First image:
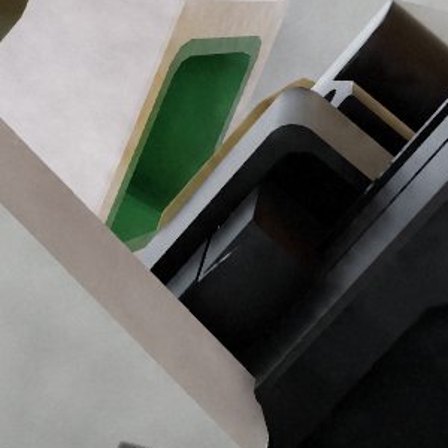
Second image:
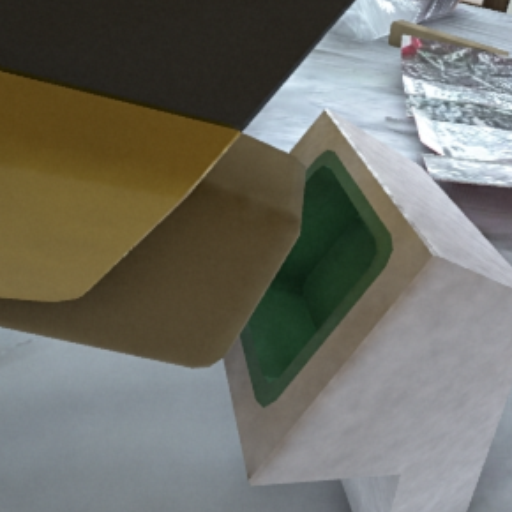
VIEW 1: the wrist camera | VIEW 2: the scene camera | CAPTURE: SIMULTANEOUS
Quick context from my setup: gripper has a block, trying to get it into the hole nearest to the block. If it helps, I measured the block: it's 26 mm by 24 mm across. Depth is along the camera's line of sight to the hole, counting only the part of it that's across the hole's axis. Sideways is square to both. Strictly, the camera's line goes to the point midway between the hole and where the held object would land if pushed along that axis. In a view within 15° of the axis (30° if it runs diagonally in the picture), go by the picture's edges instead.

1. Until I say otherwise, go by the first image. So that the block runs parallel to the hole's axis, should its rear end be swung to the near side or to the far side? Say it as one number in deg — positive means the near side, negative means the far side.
14

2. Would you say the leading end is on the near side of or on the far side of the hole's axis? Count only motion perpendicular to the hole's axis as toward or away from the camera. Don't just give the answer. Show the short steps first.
The first image: leading end at [228, 145], hole at [183, 143]
The second image: leading end at [271, 255], hole at [299, 261]
Let g be the gap along the axis, d the offset away from the first image's camera, and s the offset downward in the first image
s ≈ -2.9 mm
In the first image it looks 5.7 mm out along the axis: 0.94 g + 0.34 d = 5.7
In the second image it looks 0.3 mm across the axis (down is positive): 0.71 d - 0.7 s = 0.3
Solving: g = 6.9 mm, d = -2.4 mm
Final answer: near side

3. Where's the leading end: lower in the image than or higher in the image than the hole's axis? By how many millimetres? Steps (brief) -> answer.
Leading end at [228, 145], hole at [183, 143]
Gap along the axis ≈ 7.0 mm
Pushed straight in, it lands at [187, 123]
Its miss has a component of 20.5 px toward the top of the picture
Scale that way ≈ 7.18 px/mm
Offset = 20.5 / 7.18 = 2.9 mm
Final answer: 2.9 mm higher

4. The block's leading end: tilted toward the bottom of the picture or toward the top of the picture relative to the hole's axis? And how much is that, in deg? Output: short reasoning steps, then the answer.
Leading end at [228, 145]
10 mm back along its center line: [280, 195]
If it were straight, that would be at [290, 177]
The difference has a component of 20.0 px toward the bottom of the picture
At about 7.45 px/mm, that's 20.0 / 7.45 = 2.7 mm
Its rear end leans asin(2.7 / 10) = 16° that way, so its leading end points toward the top of the picture
Final answer: 16° up
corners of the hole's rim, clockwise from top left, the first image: [180, 56], [254, 50], [185, 218], [101, 250]
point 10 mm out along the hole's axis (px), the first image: [242, 175]
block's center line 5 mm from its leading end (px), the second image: [236, 243]
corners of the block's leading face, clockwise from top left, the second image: [312, 162], [308, 229], [218, 376], [245, 273]
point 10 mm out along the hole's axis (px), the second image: [242, 243]
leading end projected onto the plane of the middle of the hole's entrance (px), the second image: [311, 267]
